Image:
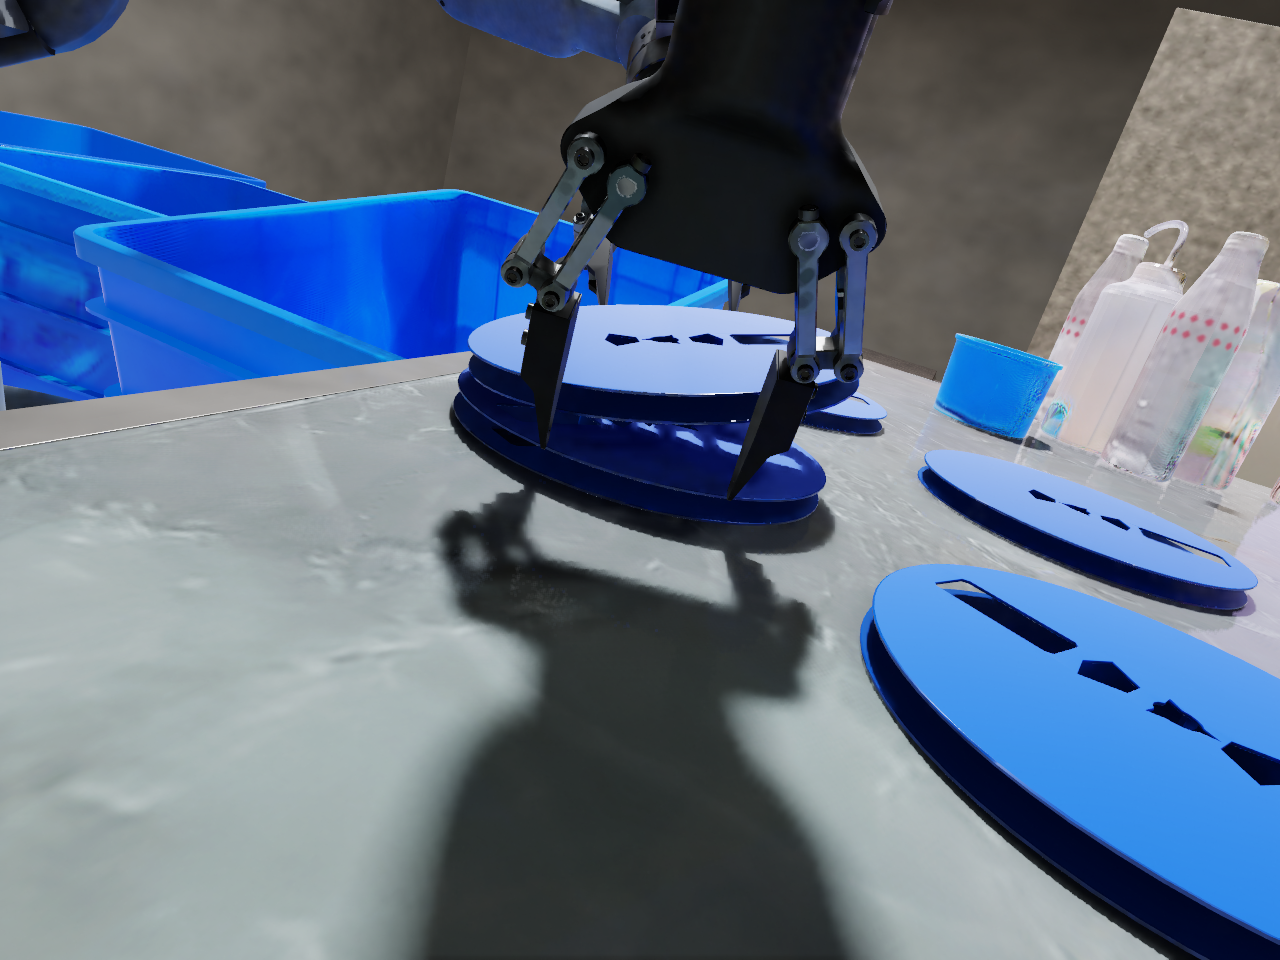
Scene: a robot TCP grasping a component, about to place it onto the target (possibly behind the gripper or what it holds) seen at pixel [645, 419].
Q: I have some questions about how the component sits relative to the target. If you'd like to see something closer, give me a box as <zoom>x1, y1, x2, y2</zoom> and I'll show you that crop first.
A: <zoom>330, 50, 1060, 780</zoom>
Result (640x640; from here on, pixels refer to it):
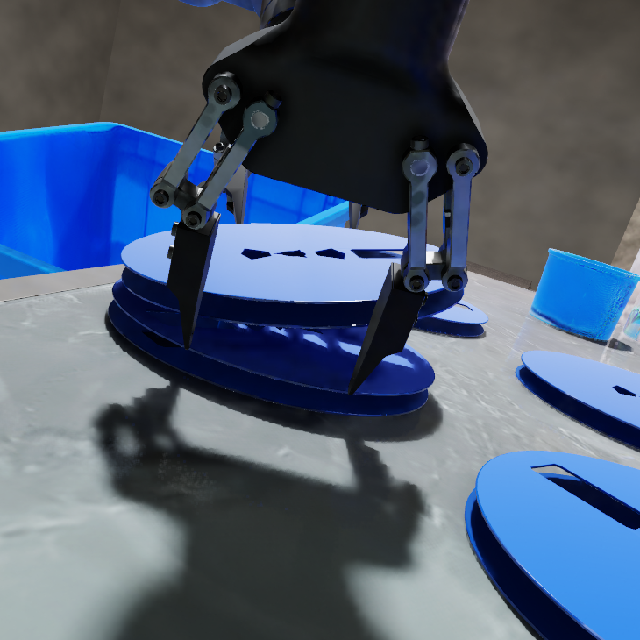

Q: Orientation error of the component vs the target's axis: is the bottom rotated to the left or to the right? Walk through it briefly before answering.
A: Bottom at [292, 275]
10 mm back along its center line: [293, 256]
If it were straight, that would be at [297, 257]
The difference has a component of 4.2 px to the left
At about 1.9 px/mm, that's 4.2 / 1.9 = 2.2 mm
Its upper end leans asin(2.2 / 10) = 13° that way, so its bottom points to the right
So: Right

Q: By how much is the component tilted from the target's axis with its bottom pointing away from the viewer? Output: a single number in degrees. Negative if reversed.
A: 4
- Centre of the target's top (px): [276, 324]
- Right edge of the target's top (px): [434, 369]
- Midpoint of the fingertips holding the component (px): [295, 243]
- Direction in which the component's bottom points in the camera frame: [-0.04, 0.92, 0.38]
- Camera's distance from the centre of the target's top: 37.7 cm
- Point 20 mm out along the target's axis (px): [286, 289]
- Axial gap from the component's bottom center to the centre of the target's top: 27.7 mm
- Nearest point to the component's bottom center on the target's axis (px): [290, 275]
